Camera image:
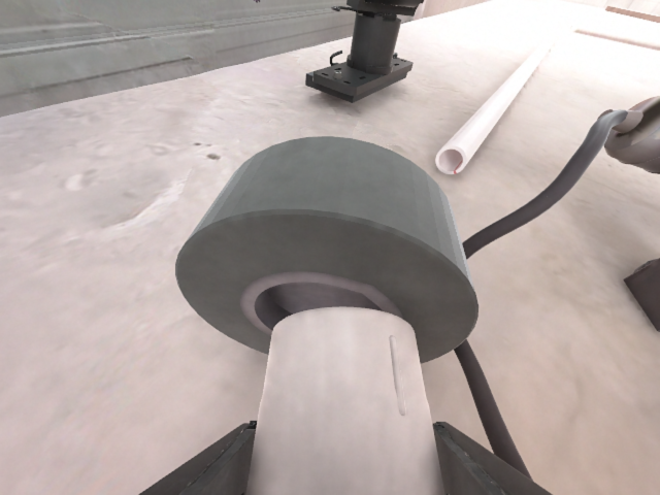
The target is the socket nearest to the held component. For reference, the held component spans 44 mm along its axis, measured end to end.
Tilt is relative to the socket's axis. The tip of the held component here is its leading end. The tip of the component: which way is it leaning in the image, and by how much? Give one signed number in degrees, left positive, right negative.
7°

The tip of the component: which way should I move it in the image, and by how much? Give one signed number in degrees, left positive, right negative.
-7°

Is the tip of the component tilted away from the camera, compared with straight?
No

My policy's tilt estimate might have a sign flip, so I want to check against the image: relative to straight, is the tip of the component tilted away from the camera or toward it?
The tip is tilted toward the camera.

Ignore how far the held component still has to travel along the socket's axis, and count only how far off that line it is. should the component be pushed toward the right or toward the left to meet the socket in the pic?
toward the left

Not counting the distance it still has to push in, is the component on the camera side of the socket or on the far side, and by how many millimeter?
On the camera side, 3.6 mm.

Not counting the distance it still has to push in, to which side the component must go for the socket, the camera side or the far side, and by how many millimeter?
To the far side, 3.6 mm.

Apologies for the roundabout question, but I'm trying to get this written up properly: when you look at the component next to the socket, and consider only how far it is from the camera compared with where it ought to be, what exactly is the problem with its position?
It's too close to the camera
